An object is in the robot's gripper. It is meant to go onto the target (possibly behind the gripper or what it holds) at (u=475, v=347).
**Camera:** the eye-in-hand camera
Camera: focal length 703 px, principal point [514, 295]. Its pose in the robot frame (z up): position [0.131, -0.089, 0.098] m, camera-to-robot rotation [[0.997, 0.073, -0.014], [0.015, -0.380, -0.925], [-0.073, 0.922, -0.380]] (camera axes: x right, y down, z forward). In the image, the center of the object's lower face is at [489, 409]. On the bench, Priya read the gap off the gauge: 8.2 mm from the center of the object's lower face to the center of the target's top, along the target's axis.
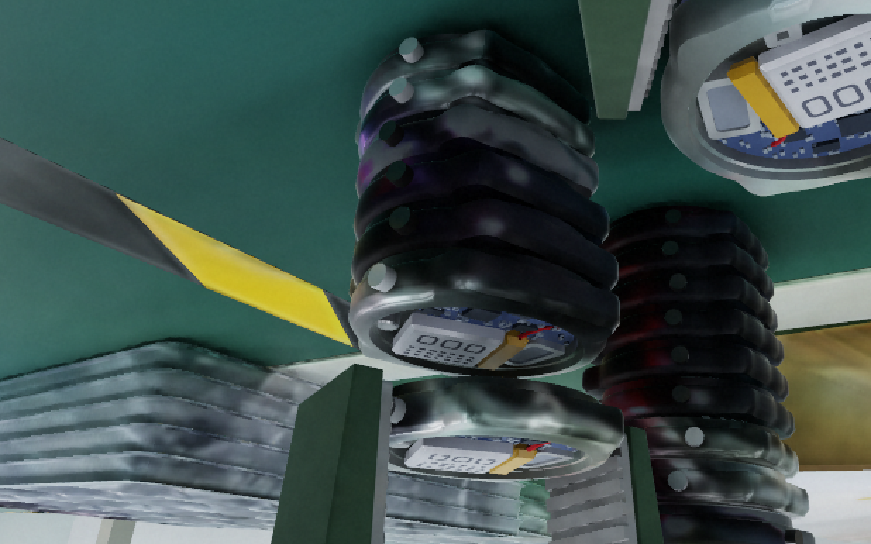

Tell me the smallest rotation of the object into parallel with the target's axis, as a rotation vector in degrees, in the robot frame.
[2, -3, 0]

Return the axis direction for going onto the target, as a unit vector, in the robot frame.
[0.00, 0.00, -1.00]

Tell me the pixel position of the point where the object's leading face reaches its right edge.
[603, 413]

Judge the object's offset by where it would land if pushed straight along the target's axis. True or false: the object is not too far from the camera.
False

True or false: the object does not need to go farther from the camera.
True

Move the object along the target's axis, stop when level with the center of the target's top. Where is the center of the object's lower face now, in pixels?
[493, 366]

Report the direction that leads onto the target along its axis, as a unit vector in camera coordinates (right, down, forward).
[0.07, -0.92, 0.38]

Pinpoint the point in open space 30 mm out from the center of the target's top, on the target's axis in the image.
[457, 525]

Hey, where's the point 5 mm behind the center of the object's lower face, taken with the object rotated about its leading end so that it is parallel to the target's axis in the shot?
[487, 435]

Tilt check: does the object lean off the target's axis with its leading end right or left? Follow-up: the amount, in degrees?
3° left

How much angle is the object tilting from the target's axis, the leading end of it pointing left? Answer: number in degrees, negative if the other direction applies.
3

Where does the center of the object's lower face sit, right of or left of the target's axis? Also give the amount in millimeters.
3.6 mm right

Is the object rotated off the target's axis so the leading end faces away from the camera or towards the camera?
Away

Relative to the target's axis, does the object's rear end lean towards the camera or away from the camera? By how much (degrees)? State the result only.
2° towards

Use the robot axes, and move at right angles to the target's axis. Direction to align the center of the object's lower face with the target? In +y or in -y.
+y
